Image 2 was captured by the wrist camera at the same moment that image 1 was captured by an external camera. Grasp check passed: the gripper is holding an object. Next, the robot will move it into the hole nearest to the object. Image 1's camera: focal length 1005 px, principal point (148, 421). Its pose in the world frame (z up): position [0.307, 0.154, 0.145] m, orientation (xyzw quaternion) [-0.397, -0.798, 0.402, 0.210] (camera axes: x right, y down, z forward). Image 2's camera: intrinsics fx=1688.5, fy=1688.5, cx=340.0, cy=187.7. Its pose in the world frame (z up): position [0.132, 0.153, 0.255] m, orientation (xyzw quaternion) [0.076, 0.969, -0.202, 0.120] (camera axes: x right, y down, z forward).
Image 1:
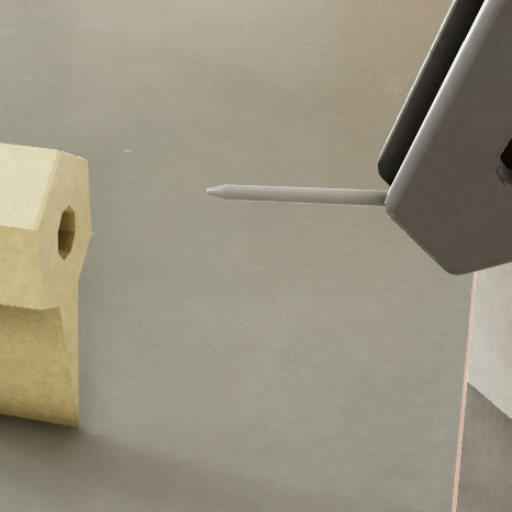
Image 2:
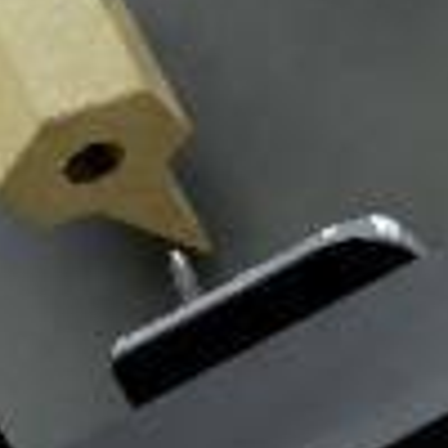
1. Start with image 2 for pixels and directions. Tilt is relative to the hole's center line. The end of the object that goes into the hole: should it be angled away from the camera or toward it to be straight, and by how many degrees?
Toward the camera, 5°

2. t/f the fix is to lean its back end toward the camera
false

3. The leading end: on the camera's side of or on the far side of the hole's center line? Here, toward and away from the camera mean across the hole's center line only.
camera's side

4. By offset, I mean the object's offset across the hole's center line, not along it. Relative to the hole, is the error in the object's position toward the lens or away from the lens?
Toward the lens
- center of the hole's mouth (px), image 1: (66, 232)
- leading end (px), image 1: (206, 191)
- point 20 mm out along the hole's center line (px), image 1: (196, 250)
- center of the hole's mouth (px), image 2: (94, 162)
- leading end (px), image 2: (173, 251)
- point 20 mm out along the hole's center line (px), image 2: (158, 292)
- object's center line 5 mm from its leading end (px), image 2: (188, 284)
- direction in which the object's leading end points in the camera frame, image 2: [-0.40, -0.74, 0.54]
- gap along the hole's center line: 20.1 mm
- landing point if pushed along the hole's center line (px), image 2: (106, 118)
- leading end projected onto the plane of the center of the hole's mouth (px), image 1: (76, 175)
